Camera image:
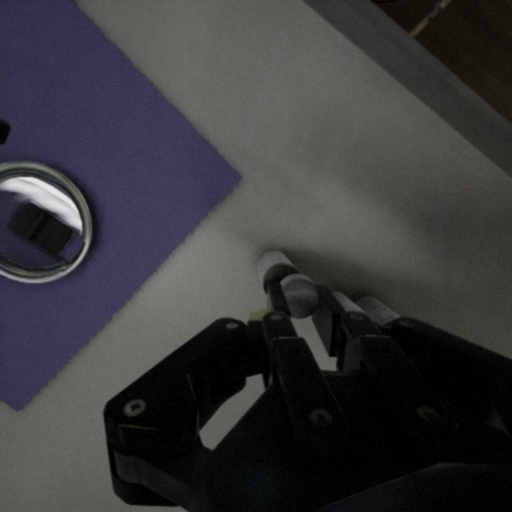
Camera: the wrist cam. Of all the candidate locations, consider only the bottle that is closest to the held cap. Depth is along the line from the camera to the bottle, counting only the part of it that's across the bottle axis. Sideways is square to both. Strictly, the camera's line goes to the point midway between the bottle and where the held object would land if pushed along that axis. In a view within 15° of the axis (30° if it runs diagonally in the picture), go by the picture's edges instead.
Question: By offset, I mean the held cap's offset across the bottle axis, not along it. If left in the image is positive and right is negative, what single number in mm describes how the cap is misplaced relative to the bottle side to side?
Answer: -4 mm

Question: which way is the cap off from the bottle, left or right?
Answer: right

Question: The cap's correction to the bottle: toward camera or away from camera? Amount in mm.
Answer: Toward camera, 3 mm.

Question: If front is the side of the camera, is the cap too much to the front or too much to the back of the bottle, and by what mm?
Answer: Too much to the back, 3 mm.

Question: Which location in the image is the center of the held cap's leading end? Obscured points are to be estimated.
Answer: (295, 292)

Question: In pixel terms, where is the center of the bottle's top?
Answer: (285, 288)

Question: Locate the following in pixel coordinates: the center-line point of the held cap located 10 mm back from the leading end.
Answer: (299, 297)

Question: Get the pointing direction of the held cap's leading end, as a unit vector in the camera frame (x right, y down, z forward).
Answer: [-0.06, -0.16, 0.99]

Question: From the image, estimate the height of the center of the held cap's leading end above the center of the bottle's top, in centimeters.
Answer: 0.7 cm

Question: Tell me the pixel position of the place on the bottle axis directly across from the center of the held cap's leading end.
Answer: (287, 291)

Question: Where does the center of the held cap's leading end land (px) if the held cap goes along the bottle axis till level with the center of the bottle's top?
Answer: (293, 289)
